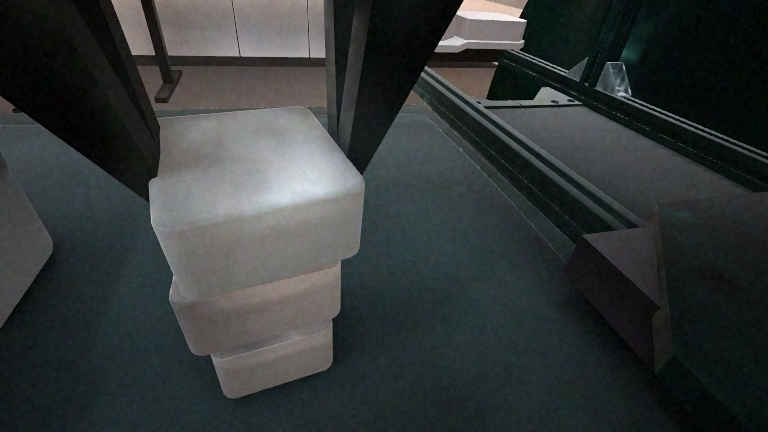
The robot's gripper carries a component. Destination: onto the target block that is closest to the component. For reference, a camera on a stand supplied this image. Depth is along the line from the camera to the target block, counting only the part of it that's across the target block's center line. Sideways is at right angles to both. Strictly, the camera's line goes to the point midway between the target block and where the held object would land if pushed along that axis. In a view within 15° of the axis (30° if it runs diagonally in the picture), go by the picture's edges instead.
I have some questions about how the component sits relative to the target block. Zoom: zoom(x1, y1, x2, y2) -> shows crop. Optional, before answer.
zoom(150, 20, 540, 410)
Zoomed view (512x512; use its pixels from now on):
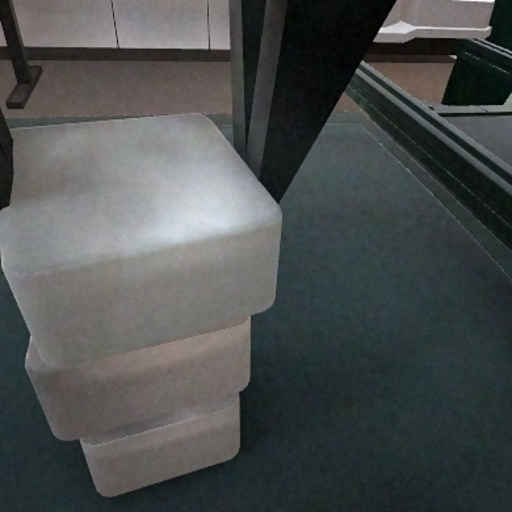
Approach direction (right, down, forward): [-0.08, 0.81, 0.58]
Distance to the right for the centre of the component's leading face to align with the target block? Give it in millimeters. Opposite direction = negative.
-1.7
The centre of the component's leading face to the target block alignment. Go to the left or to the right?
Left
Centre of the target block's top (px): [140, 280]
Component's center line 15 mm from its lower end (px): [136, 202]
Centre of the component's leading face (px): [146, 264]
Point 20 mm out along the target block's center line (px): [126, 198]
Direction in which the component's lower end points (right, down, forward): [-0.10, 0.74, 0.66]
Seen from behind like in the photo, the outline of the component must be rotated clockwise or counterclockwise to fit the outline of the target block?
clockwise
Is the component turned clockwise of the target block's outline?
No.
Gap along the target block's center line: 7.9 mm
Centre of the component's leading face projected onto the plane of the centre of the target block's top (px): [151, 295]
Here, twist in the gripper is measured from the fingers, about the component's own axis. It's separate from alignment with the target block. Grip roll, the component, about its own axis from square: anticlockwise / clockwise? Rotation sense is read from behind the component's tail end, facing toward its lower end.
Anticlockwise
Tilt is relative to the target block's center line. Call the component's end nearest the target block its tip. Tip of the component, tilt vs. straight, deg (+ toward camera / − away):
-6°
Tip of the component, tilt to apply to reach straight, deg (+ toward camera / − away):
6°
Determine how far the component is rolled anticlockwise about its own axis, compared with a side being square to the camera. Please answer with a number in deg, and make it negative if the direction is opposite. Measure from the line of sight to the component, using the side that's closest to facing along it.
+7
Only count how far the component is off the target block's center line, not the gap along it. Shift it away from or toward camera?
Away
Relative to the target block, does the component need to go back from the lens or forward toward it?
Back from the lens, 5.3 mm.
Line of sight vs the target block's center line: 52°
